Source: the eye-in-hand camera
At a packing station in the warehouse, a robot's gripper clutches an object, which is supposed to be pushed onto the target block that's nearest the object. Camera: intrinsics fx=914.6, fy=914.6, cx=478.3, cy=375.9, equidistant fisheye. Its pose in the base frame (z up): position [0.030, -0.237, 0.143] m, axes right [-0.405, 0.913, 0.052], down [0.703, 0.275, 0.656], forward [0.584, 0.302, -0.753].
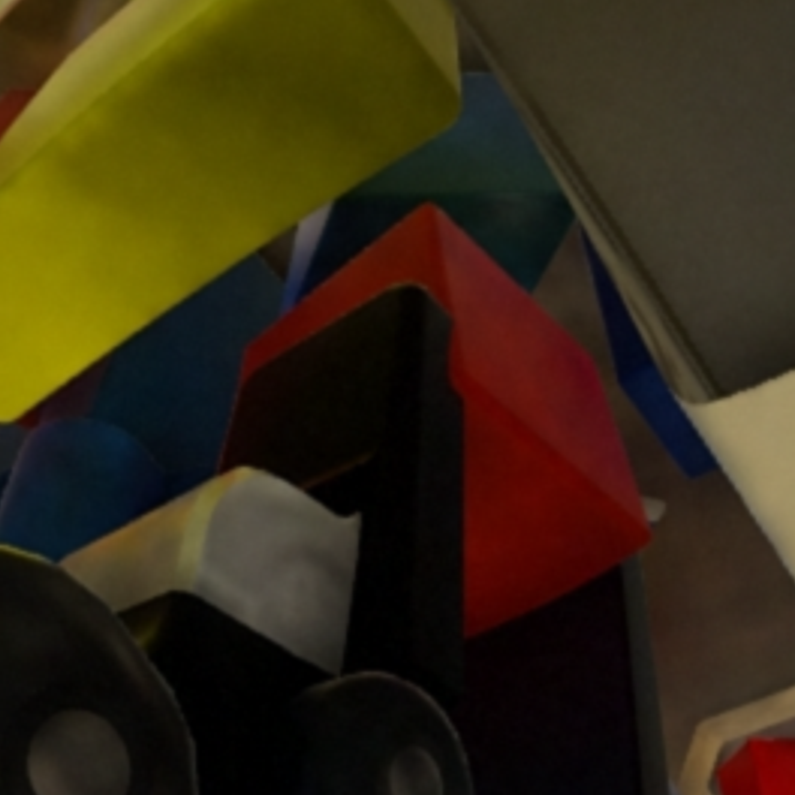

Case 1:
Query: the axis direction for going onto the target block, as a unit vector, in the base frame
[0.00, 0.00, -1.00]
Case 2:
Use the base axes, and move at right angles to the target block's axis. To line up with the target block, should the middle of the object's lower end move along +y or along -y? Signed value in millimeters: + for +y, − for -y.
0.1
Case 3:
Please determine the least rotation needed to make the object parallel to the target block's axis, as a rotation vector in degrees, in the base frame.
[0, -1, 0]
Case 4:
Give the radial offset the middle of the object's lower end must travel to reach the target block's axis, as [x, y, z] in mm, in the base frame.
[0.3, 0.1, 0.0]
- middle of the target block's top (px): (418, 289)
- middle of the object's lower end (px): (418, 351)
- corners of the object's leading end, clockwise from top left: (239, 347), (429, 194), (596, 356), (410, 473)
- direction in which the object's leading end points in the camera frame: [-0.04, -0.66, 0.75]
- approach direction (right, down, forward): [-0.05, -0.66, 0.75]
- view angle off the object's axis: 39.8°
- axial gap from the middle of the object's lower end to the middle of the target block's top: 12.9 mm
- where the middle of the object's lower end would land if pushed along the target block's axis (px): (418, 287)
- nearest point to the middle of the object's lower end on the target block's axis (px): (418, 353)
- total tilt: 0.8°
